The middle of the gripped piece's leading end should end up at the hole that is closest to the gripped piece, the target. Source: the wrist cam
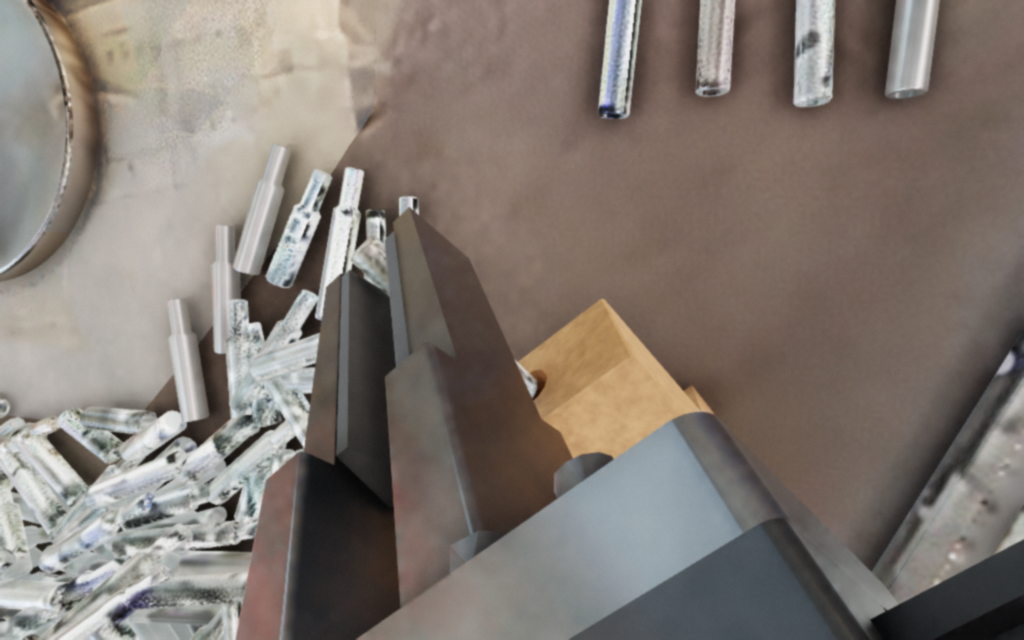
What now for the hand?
Swing the gripped piece's back end 6° closer to the camera, pivoting on its leading end. Move the gripped piece 2 mm up in the image and 3 mm farther from the camera. Then push it straight in.
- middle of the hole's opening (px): (528, 388)
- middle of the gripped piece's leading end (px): (521, 397)
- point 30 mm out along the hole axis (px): (423, 289)
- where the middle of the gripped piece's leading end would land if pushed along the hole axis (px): (525, 401)
